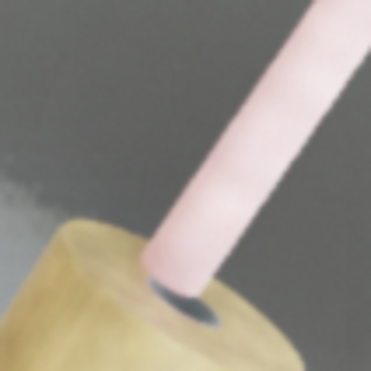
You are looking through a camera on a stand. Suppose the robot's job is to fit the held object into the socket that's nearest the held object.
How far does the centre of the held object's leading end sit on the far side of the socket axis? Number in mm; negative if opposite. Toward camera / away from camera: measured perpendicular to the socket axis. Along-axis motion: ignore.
2.4
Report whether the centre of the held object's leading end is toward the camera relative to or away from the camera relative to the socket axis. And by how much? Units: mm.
2.4 mm away
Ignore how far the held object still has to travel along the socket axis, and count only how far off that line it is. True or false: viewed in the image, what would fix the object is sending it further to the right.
True
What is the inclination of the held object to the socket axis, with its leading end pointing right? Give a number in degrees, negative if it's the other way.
-2
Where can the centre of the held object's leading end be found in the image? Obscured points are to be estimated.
[170, 275]
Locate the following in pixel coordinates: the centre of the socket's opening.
[183, 301]
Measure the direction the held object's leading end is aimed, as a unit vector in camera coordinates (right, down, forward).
[-0.55, 0.77, 0.31]
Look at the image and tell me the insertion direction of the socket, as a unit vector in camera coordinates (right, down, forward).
[-0.53, 0.82, 0.23]
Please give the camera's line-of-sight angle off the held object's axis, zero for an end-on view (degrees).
70
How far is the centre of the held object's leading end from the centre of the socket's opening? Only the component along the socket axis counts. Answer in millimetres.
0.6 mm
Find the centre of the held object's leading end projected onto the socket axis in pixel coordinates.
[187, 295]
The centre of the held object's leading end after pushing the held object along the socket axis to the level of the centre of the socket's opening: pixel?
[166, 281]
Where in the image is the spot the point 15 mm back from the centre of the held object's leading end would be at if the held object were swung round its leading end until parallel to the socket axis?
[263, 129]
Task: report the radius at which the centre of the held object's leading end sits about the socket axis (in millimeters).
3.2
